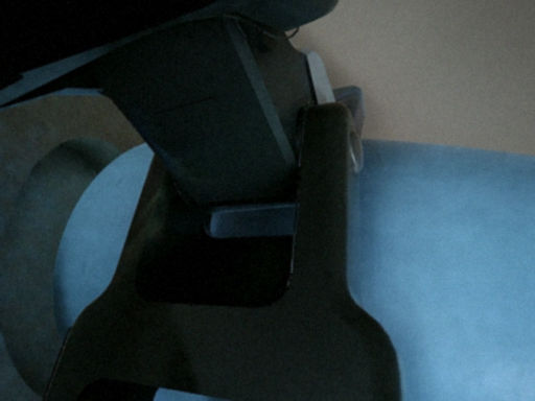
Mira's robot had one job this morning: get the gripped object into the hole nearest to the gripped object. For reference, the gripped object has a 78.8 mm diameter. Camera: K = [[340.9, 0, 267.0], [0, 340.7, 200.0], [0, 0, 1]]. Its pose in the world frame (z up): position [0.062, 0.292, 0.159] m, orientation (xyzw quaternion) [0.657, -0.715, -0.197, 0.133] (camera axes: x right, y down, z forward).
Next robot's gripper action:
Swing the gripped object's tail end 9 degrees toward the top of the picture and 24 degrees away from the viewer, pivoting on its leading end. Move the gripped object 1 mm toward the top of the picture and 3 mm toward the viewer. Then slide it straight in.
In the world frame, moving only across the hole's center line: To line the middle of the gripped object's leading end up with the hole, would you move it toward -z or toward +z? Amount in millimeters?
+z, 2 mm
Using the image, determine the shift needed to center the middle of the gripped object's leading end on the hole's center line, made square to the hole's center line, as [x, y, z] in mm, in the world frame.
[2.5, 0.0, 1.6]
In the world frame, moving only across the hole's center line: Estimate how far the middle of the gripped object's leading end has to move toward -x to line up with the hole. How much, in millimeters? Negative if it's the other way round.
-2
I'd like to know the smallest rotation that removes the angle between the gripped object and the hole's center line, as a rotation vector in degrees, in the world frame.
[25, 0, -7]
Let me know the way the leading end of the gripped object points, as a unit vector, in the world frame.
[-0.12, 0.90, -0.41]
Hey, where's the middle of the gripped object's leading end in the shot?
(180,262)
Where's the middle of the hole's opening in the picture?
(107,262)
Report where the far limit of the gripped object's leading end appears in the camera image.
(247,265)
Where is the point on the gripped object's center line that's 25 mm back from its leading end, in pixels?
(243,273)
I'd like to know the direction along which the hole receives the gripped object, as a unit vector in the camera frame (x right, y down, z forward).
[-0.99, 0.06, 0.11]
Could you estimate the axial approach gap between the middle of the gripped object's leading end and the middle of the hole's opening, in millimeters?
23 mm
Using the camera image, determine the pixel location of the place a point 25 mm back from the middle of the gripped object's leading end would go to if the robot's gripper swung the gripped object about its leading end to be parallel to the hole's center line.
(257,259)
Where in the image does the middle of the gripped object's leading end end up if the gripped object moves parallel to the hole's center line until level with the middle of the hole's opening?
(111,265)
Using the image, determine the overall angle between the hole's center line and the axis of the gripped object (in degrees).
26 degrees
